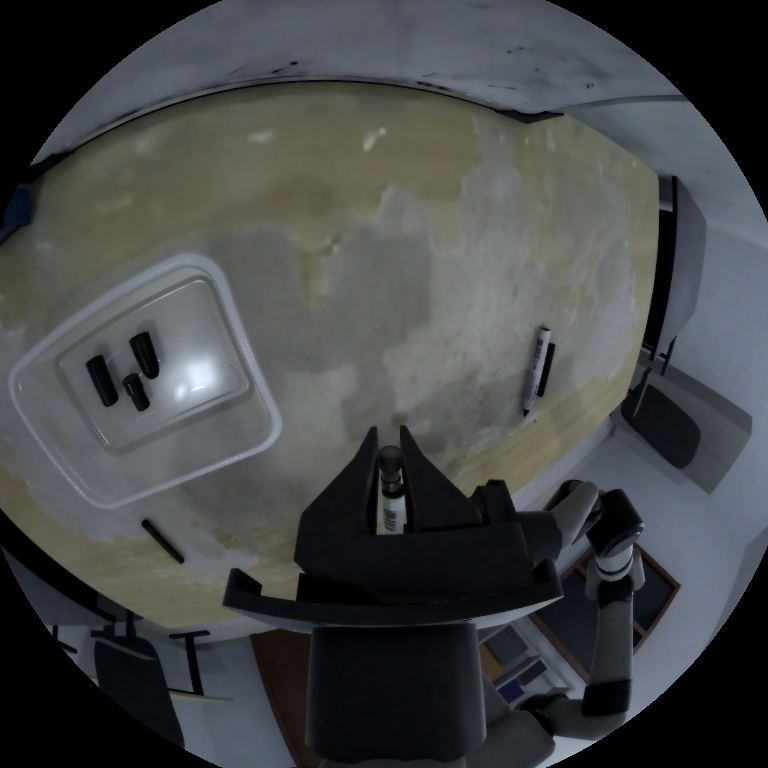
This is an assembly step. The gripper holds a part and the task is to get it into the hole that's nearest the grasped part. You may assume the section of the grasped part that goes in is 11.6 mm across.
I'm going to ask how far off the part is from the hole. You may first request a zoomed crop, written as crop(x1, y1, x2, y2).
crop(350, 410, 450, 510)
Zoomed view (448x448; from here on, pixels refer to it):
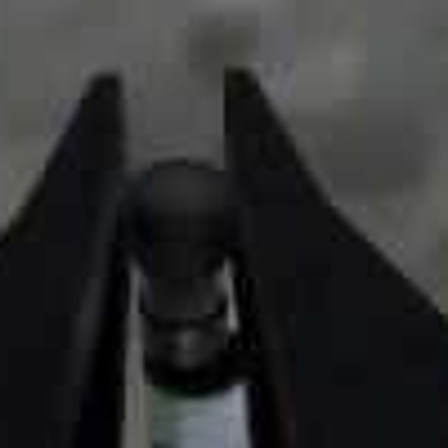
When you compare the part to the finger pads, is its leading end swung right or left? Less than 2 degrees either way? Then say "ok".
ok
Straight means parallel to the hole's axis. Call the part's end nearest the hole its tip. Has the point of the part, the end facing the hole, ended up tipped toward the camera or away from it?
Toward the camera
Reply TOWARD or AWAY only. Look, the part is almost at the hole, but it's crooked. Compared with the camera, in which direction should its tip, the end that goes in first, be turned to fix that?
AWAY
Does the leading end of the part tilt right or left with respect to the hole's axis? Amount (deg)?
right, 1.0 degrees
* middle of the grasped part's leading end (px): [183, 337]
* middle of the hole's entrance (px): [195, 357]
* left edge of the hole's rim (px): [149, 357]
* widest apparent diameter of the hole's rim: 91 px
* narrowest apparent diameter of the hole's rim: 68 px
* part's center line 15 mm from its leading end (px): [181, 247]
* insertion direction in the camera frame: [0.02, 0.87, 0.50]
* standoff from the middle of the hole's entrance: 5 mm
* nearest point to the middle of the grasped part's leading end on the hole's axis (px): [195, 334]
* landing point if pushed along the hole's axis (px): [183, 359]
